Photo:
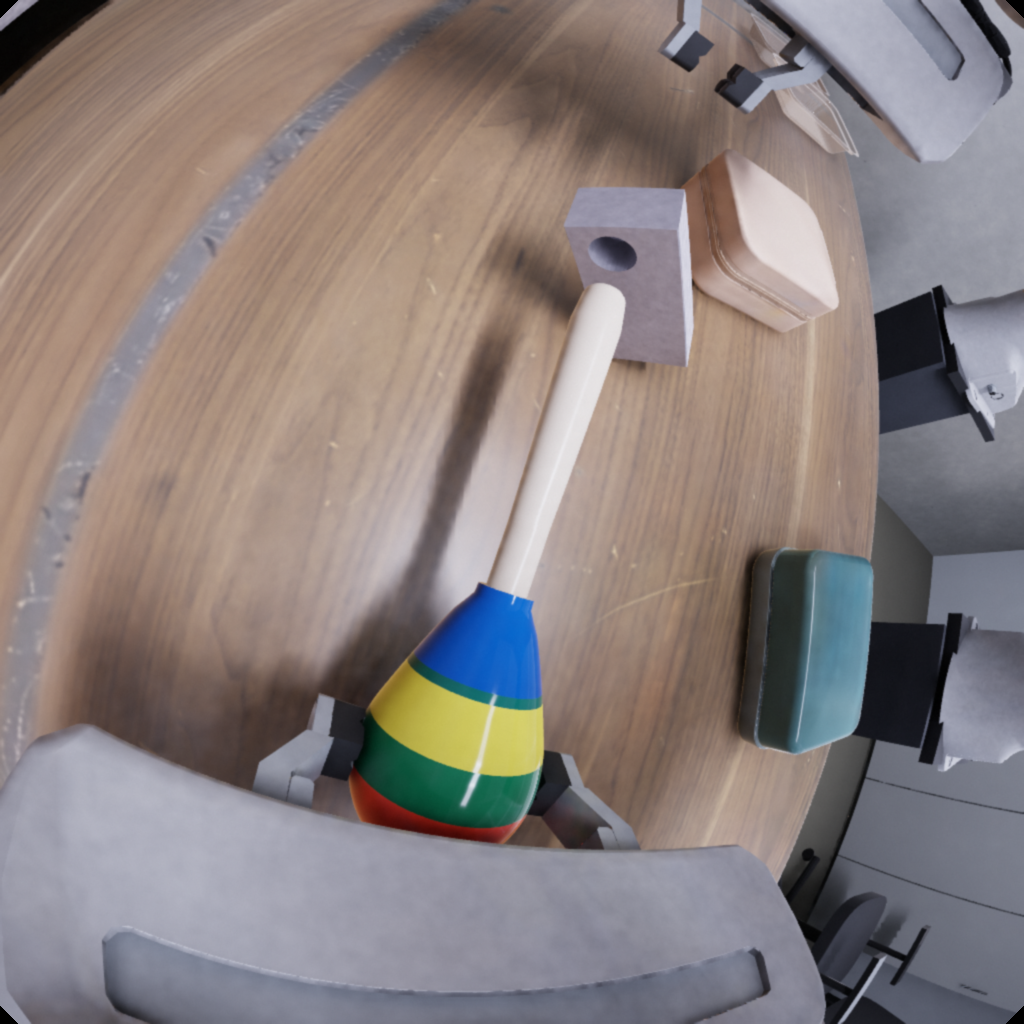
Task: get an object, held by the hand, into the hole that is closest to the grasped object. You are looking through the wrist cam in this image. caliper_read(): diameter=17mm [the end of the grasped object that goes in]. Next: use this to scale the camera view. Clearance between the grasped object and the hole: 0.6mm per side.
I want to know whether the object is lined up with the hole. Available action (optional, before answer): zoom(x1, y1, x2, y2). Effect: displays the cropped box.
zoom(490, 130, 780, 420)
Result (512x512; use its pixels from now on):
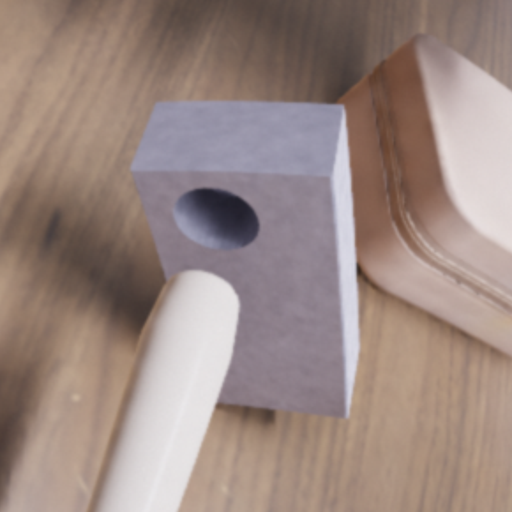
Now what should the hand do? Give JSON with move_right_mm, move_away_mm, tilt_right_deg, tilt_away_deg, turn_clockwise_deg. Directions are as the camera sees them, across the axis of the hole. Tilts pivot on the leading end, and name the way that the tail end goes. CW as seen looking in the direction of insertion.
{"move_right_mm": -1.6, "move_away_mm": 4.0, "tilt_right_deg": 2, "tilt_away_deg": -7, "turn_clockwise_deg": 0}
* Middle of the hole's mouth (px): (216, 219)
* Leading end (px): (205, 286)
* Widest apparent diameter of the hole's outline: 88 px
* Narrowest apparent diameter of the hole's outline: 59 px
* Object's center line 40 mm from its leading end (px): (145, 467)
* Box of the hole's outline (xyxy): [173, 187, 259, 250]
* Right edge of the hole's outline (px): (258, 232)
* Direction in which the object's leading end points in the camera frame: [0.33, -0.94, 0.10]
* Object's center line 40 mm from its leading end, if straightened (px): (155, 458)
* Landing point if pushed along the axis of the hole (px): (227, 209)
